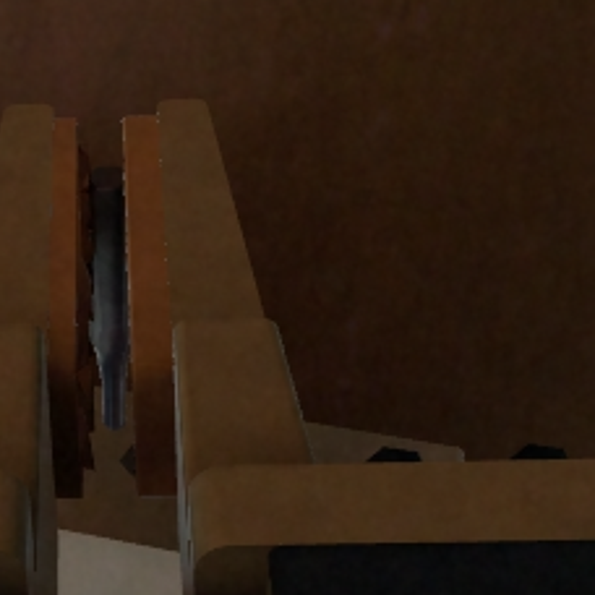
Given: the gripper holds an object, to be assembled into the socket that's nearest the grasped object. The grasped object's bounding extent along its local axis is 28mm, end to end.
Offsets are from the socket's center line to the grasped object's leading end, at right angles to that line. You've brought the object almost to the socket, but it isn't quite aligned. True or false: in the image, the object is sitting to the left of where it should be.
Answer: True
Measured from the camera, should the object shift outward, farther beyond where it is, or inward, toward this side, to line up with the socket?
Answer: Outward
